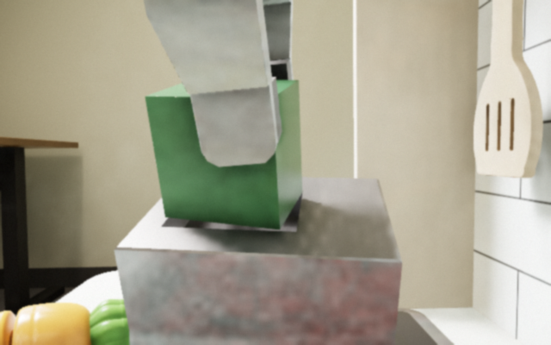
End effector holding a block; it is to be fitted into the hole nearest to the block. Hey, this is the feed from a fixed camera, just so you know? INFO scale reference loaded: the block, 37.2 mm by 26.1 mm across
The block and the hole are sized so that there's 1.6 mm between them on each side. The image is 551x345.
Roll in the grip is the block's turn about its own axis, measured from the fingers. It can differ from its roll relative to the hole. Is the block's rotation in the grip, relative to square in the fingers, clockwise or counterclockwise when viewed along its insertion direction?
Clockwise
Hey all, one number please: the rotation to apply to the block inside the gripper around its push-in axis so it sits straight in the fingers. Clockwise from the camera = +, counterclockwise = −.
-10°
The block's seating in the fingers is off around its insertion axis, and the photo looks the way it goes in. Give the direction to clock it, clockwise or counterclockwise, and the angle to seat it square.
counterclockwise, 10°
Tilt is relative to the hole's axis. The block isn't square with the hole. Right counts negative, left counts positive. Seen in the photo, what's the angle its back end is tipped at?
2°
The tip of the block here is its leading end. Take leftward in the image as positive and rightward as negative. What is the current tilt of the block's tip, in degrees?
-2°
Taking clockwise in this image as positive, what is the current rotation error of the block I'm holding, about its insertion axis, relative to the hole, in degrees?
+10°
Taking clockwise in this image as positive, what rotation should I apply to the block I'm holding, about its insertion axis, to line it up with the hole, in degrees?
-10°
